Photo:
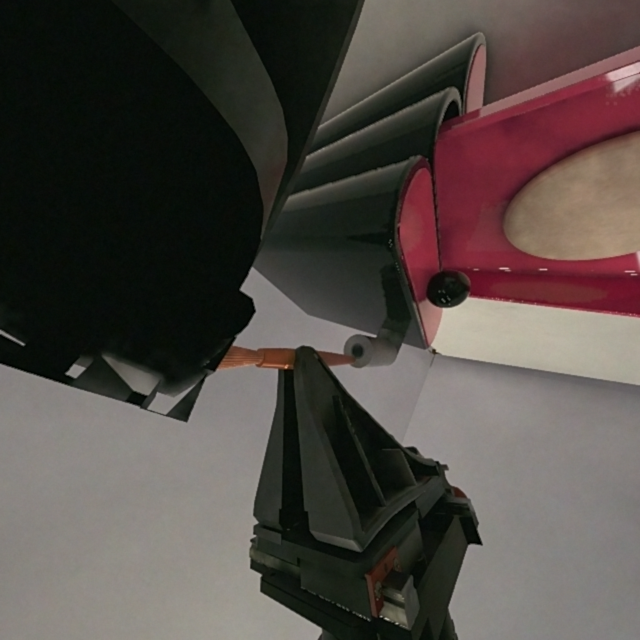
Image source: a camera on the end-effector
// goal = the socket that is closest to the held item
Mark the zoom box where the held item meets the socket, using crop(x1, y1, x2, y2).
crop(290, 310, 390, 410)
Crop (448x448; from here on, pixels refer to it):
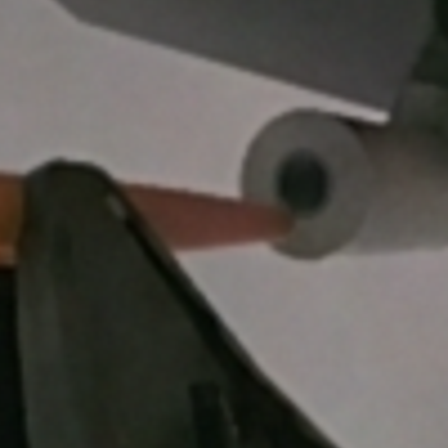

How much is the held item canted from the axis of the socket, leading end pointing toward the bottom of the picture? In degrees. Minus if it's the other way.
0.8

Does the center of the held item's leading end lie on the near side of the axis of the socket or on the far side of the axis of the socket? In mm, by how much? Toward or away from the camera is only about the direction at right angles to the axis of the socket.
Far side, 3.5 mm

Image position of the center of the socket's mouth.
(302, 183)

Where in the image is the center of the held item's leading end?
(283, 223)

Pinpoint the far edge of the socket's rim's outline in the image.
(276, 183)

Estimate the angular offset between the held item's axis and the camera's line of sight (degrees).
30.2°

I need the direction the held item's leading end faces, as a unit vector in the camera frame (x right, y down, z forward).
[0.64, 0.17, 0.75]

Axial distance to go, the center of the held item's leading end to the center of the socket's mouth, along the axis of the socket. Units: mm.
1.0 mm

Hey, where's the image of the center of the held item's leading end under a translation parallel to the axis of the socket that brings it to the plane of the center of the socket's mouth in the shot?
(286, 223)

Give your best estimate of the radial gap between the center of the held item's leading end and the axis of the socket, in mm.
8.4 mm
